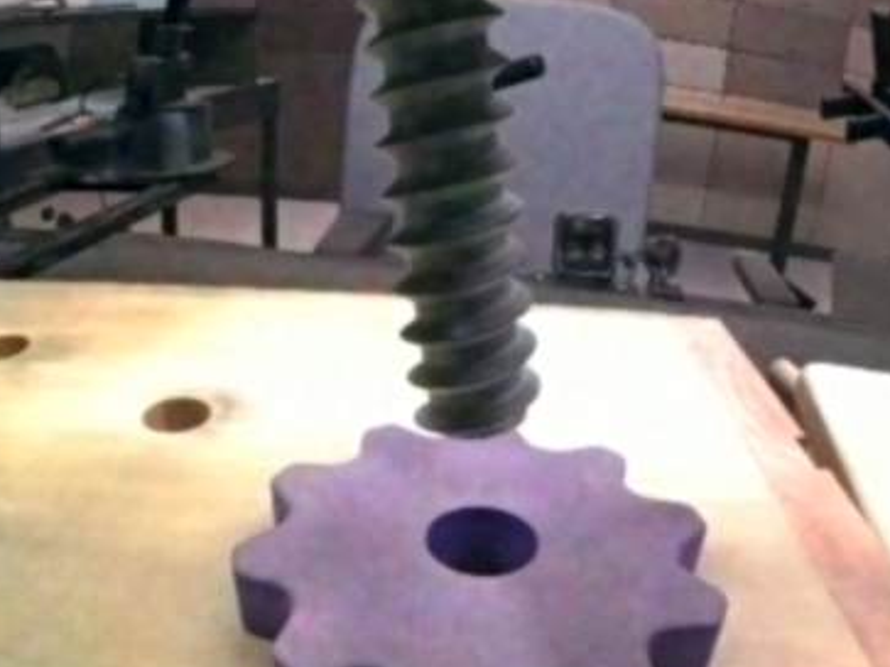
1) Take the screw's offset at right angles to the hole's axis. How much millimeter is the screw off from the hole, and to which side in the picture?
1.7 mm to the left
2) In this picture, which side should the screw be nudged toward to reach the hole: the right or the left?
It should be nudged toward the right.
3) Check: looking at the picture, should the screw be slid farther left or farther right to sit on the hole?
Farther right
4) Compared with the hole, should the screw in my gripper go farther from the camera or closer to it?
It should go farther from the camera.
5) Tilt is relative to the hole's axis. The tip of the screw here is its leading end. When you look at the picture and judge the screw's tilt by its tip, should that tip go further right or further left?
The tip should go further left.
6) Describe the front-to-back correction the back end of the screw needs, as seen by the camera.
Leaning toward the camera
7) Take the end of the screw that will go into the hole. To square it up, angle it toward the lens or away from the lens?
Away from the lens
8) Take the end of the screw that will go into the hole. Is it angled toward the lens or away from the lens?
Toward the lens
